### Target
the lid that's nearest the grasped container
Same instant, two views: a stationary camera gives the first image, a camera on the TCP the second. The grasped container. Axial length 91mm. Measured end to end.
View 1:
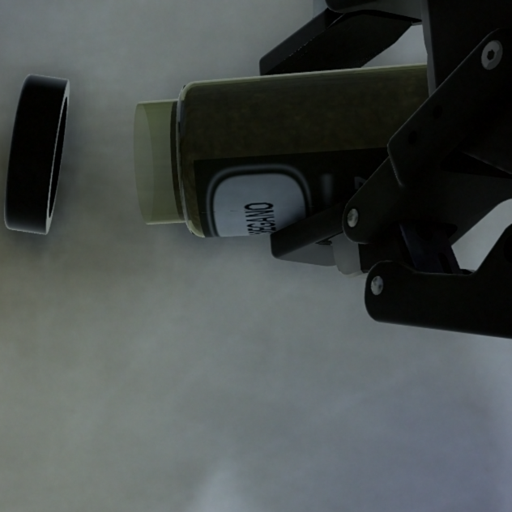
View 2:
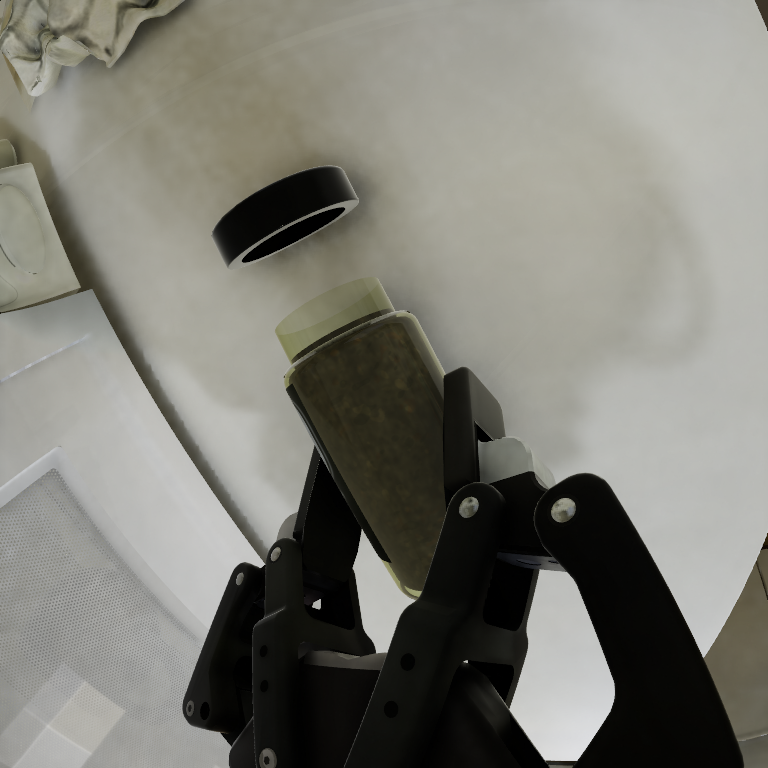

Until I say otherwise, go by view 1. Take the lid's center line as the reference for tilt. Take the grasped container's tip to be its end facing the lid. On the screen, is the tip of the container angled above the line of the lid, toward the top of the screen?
No
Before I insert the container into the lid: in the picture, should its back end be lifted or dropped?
Dropped
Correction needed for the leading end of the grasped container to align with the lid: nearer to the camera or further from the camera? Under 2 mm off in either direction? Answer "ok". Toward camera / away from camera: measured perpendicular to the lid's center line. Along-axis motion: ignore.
Further
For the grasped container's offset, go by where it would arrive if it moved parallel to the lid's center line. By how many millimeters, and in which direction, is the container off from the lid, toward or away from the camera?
2.6 mm toward the camera
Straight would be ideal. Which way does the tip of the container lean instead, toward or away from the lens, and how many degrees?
Away from the lens, 10°
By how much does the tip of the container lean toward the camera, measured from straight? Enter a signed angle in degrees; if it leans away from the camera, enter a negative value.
-10°
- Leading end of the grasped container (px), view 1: (144, 163)
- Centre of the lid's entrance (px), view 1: (58, 157)
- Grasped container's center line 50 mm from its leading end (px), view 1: (323, 151)
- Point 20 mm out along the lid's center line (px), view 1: (127, 167)
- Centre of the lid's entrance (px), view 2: (293, 235)
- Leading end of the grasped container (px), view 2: (327, 306)
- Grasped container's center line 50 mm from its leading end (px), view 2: (404, 455)
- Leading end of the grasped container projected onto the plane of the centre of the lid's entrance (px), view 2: (290, 235)
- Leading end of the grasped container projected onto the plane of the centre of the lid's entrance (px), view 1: (58, 150)
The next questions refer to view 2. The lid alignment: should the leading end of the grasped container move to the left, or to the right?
Right
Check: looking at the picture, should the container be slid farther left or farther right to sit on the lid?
Farther right
